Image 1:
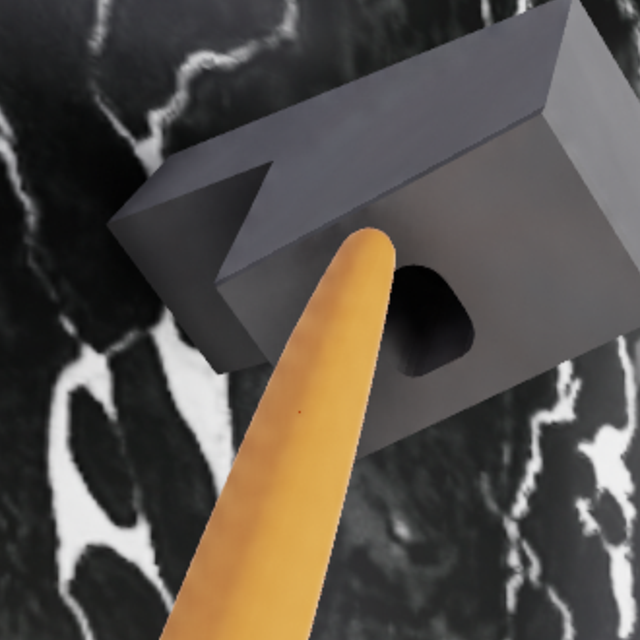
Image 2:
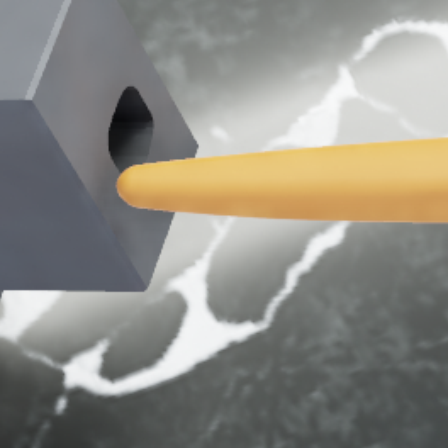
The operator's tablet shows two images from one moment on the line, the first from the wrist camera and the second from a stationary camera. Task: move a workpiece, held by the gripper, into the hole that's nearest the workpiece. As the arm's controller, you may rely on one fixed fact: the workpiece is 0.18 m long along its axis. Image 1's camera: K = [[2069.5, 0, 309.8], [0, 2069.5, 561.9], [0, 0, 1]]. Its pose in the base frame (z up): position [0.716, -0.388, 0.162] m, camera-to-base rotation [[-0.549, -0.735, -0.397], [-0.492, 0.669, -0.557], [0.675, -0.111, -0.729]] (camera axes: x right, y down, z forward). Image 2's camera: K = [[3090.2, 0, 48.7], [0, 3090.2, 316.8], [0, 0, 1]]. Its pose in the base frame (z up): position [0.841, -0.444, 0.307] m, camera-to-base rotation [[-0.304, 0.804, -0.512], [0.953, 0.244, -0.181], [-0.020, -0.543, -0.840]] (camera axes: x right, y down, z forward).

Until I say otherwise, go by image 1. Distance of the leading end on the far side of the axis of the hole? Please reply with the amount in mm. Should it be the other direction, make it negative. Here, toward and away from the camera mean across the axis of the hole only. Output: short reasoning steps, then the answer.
Image 1: leading end at (374, 238), hole at (412, 322)
Image 2: leading end at (117, 186), hole at (131, 135)
Let g be the gap along the axis, d the offset away from image 1's camera, and s the offset to the right in image 1
s ≈ -5.0 mm
In image 1 it looks -5.3 mm out along the axis: 0.5 g + 0.87 d + 0.03 s = -5.3
In image 2 it looks -1.5 mm out along the axis: 0.88 g + 0.47 d - 0.01 s = -1.5
Solving: g = 2.0 mm, d = -7.1 mm
Answer: -7.1
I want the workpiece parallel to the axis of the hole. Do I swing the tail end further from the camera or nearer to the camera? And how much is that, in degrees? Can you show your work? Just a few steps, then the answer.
If it were straight, the workpiece would be seen about 28° from end-on
It's seen about 37° from end-on
Its tail end leans 37 - 28 = 9° further from the camera, so its leading end points nearer to the camera
Answer: Nearer, 9 deg
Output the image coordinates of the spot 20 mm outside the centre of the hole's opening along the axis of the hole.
(371, 452)
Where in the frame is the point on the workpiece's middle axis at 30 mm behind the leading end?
(288, 493)
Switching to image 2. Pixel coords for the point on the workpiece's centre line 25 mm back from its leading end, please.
(355, 180)
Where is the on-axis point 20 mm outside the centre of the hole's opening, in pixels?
(306, 132)
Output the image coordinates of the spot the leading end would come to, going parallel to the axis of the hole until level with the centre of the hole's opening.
(99, 186)
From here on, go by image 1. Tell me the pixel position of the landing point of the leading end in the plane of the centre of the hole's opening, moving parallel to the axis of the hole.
(378, 226)
